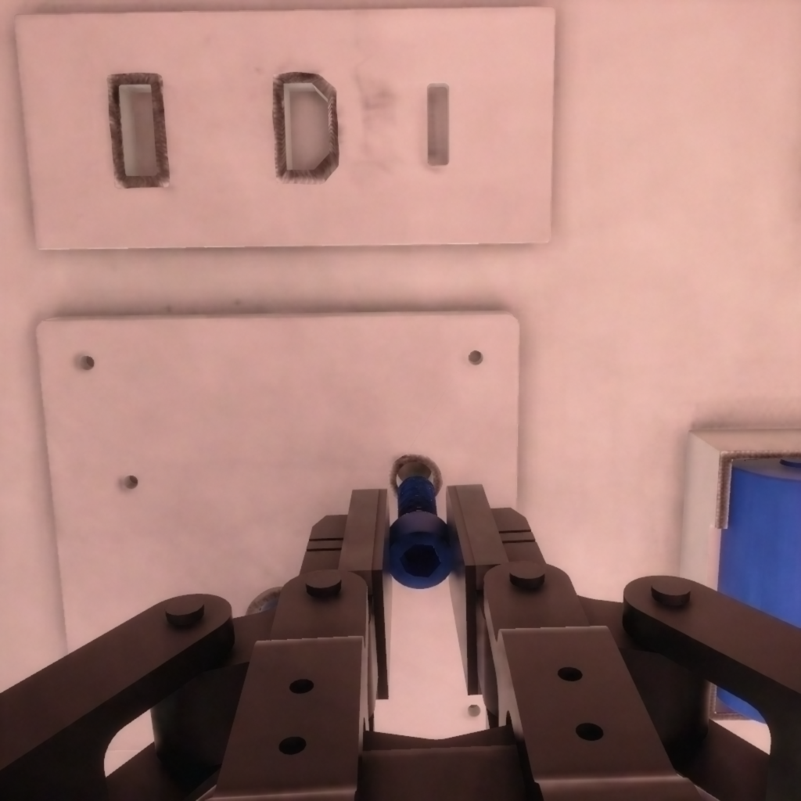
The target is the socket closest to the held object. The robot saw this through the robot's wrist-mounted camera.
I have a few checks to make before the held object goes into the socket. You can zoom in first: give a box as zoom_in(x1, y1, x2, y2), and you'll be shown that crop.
zoom_in(310, 420, 490, 600)
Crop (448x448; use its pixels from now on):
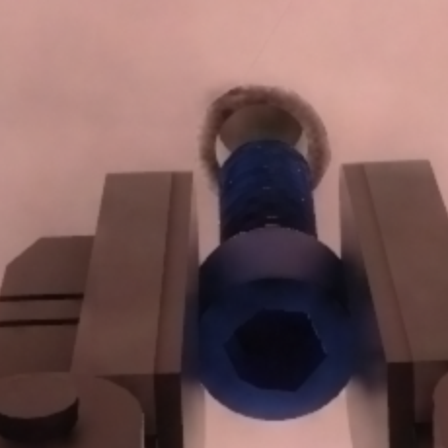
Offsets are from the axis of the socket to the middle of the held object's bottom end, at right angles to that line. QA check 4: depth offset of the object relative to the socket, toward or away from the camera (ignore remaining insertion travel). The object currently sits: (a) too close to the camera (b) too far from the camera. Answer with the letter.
a
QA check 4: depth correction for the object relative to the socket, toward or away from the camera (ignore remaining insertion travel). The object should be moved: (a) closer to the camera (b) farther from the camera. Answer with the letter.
b
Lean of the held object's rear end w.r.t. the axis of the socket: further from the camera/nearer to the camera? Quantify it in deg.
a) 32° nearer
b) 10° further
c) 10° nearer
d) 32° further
b
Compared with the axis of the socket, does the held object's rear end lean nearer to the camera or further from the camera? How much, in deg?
Further, 10°
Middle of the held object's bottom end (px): [264, 178]
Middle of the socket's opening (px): [261, 148]
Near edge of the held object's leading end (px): [261, 136]
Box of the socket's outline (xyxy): [216, 103, 307, 193]
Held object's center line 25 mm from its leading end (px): [274, 329]
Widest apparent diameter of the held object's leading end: 93 px
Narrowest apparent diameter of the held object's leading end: 83 px
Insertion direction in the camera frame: [0.00, -0.19, 0.98]
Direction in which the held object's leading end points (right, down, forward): [-0.01, -0.35, 0.93]
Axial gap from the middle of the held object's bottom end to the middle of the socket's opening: 15.7 mm
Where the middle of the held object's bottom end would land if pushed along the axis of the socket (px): [261, 128]
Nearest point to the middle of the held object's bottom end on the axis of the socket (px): [265, 200]
